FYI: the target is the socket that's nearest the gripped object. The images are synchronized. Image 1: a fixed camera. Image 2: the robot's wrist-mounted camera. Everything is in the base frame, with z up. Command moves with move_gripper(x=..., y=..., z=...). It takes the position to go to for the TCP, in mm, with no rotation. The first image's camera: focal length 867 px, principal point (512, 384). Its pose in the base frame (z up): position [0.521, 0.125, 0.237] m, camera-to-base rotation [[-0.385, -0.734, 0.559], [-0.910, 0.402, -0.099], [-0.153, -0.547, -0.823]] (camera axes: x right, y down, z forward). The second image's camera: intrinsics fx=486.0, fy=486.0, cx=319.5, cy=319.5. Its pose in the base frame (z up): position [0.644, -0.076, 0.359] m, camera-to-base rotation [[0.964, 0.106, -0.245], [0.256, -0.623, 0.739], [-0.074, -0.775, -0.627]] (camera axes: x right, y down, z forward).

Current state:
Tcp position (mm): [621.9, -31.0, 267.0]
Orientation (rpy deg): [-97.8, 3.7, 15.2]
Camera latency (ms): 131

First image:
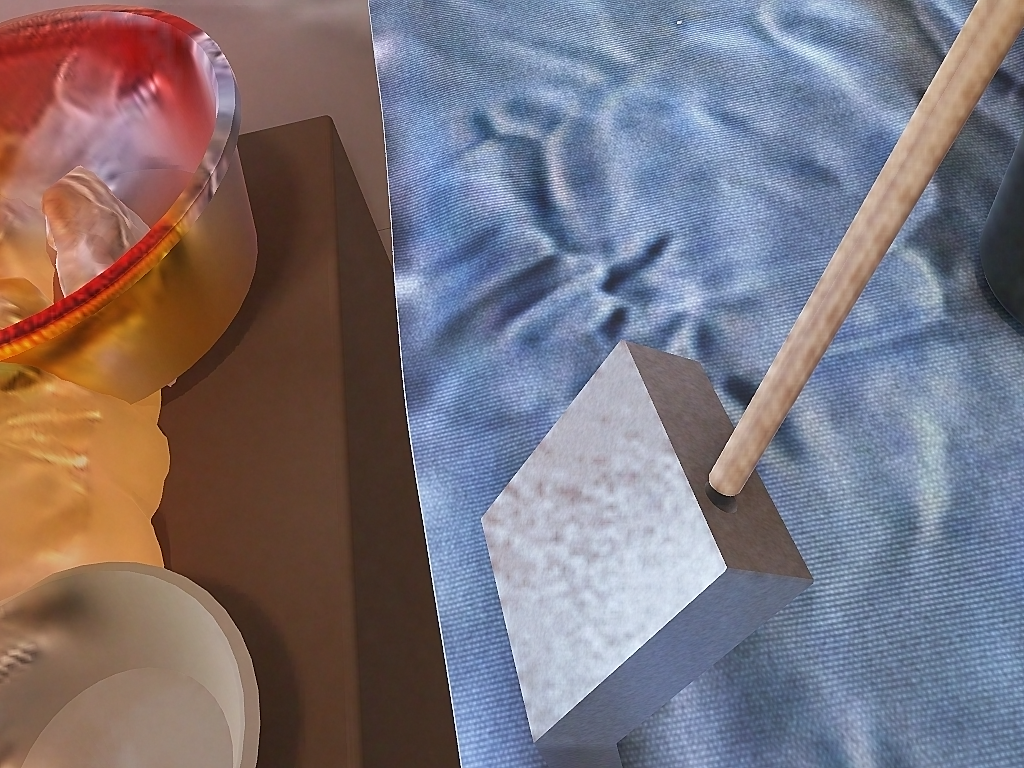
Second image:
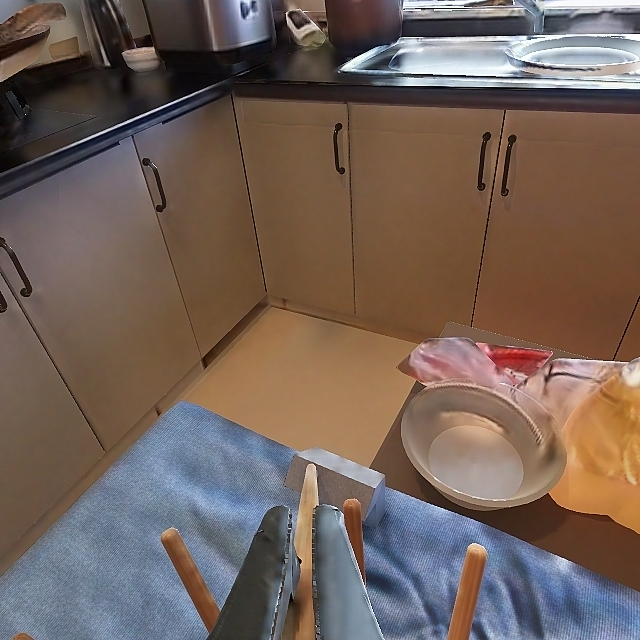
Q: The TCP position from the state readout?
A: [621.9, -31.0, 267.0]
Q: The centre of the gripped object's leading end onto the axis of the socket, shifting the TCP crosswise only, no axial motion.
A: move_gripper(x=622.5, y=-33.7, z=264.7)
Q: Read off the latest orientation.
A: [-97.8, 3.7, 15.2]
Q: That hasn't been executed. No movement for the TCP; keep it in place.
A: move_gripper(x=621.9, y=-31.0, z=267.0)
